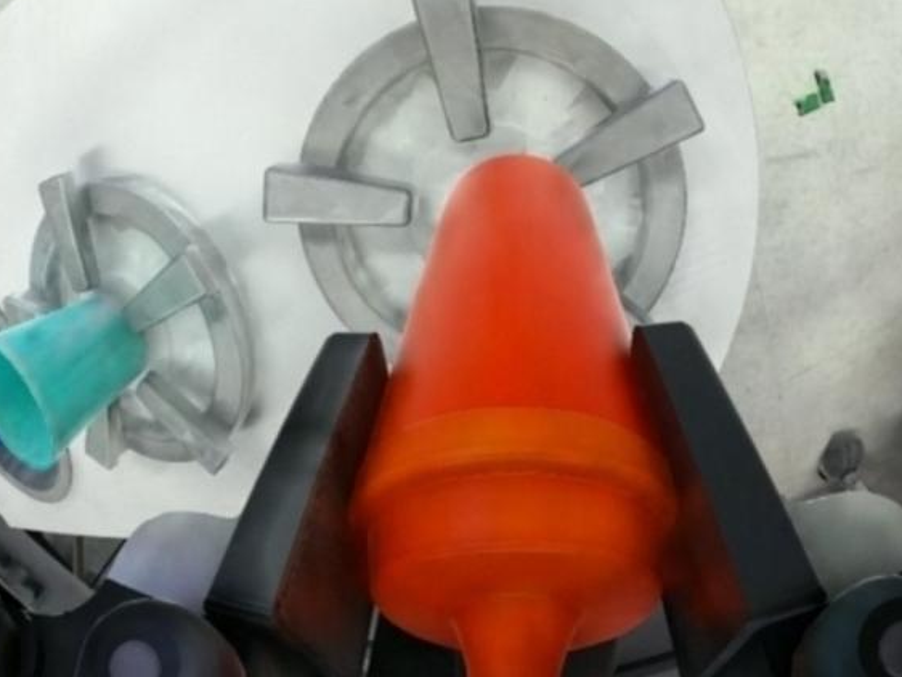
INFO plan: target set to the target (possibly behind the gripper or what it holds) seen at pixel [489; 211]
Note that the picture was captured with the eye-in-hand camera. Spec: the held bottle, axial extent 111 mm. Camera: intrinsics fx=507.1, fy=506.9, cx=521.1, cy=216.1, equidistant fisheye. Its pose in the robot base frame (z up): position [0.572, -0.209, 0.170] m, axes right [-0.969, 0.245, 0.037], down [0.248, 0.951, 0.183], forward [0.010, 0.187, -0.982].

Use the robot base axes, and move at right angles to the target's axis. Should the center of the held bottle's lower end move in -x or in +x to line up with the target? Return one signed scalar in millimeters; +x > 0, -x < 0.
+8

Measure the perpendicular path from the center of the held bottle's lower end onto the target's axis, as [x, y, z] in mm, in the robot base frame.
[8.2, 1.4, 0.0]

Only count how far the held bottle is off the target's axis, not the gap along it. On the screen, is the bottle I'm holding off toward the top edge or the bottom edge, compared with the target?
top

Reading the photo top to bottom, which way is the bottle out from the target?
Toward the top

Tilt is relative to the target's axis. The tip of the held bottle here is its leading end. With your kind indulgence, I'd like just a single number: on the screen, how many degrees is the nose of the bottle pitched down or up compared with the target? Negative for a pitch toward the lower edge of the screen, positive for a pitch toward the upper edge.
+13°

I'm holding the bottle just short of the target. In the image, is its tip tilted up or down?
Up

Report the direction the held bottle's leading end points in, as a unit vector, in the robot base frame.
[-0.08, -0.21, -0.98]
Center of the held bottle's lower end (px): (516, 223)
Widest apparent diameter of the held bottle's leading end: 145 px
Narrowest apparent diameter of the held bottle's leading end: 132 px
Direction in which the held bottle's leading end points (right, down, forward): [-0.01, -0.40, 0.92]
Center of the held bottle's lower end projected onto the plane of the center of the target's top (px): (513, 200)
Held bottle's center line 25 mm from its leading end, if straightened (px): (520, 248)
